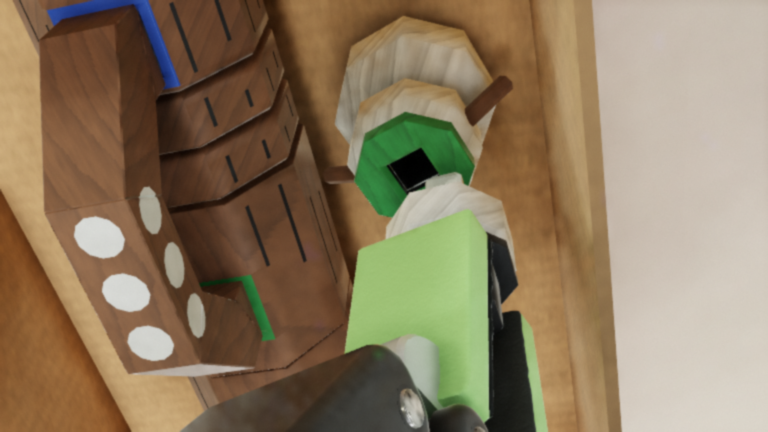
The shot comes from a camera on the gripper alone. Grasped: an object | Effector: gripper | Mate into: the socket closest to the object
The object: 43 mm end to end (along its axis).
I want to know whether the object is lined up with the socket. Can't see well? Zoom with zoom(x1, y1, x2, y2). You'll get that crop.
zoom(280, 80, 520, 320)
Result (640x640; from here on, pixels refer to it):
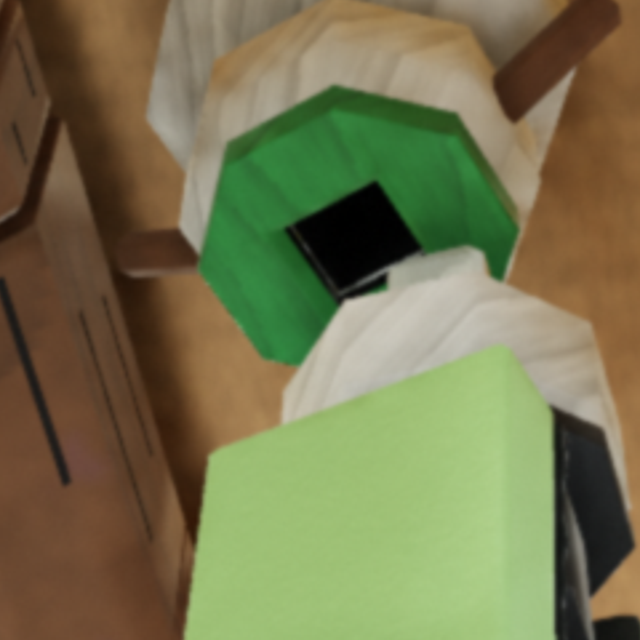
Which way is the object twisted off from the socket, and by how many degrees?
Clockwise, 14°
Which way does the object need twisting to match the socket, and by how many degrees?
Counterclockwise, 14°
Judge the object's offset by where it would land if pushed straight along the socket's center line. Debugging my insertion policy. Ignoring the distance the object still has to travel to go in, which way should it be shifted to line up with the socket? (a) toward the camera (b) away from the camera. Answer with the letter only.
a
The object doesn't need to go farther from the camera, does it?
No, it doesn't.
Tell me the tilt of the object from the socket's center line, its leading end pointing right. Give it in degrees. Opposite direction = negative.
0
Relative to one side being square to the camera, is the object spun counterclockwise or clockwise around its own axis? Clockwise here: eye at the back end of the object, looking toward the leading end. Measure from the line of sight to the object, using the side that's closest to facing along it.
Counterclockwise
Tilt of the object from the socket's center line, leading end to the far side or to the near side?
Near side
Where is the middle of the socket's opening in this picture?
(357, 252)
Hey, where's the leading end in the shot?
(446, 276)
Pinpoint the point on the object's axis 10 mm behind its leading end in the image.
(449, 350)
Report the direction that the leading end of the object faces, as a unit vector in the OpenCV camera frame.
[0.04, -0.62, 0.79]
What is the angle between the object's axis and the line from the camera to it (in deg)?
36 degrees
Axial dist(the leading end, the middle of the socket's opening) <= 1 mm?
Yes
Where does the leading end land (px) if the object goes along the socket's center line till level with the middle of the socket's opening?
(446, 272)
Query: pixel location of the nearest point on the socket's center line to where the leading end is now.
(357, 257)
